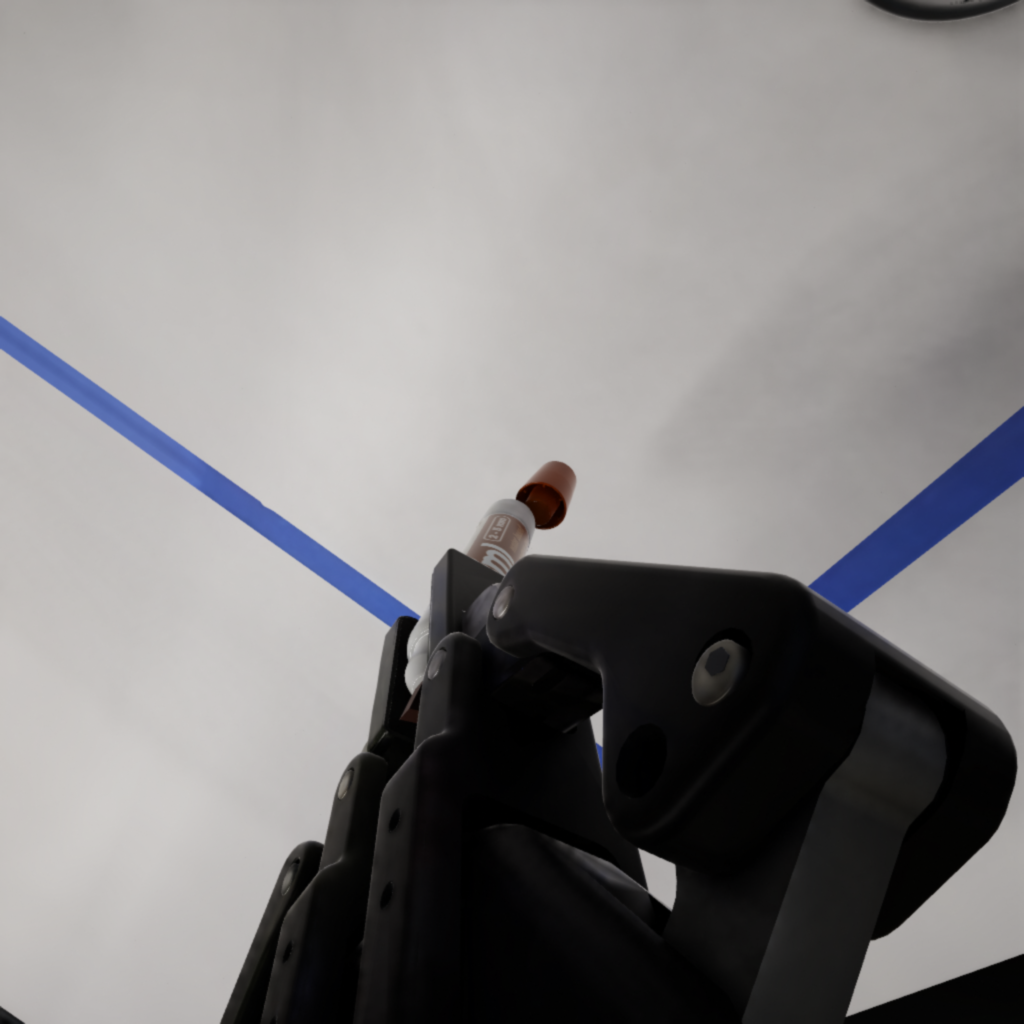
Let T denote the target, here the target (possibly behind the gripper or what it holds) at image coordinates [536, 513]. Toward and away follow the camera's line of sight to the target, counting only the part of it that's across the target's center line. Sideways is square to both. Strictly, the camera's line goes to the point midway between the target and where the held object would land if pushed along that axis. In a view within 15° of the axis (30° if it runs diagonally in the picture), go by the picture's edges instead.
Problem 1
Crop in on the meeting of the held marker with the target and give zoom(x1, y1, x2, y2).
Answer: zoom(450, 460, 580, 590)
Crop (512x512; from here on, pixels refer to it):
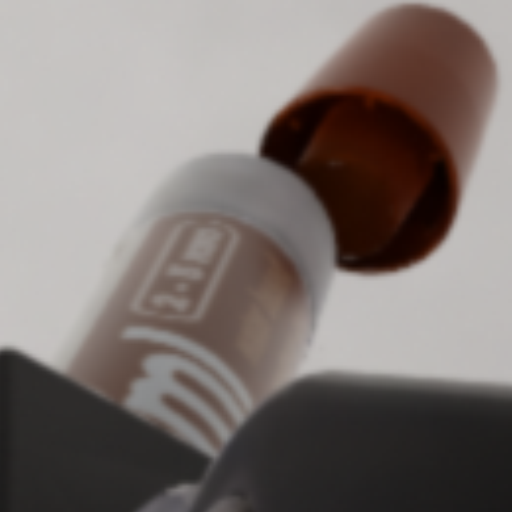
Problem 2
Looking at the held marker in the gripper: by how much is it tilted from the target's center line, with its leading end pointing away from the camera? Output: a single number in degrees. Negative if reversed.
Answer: +14
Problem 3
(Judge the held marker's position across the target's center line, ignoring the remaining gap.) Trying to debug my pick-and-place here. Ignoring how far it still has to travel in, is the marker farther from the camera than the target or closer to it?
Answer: Farther
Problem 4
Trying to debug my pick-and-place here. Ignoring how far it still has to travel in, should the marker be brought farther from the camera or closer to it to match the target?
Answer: Closer
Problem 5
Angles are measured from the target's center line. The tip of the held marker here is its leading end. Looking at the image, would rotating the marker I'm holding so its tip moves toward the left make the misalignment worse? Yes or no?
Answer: Yes
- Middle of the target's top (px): (339, 209)
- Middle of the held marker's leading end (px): (234, 249)
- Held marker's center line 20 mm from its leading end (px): (197, 327)
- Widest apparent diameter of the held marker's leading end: 206 px
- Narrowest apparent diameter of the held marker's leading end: 193 px
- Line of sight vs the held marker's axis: 19°
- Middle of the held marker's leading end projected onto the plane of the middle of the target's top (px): (247, 230)
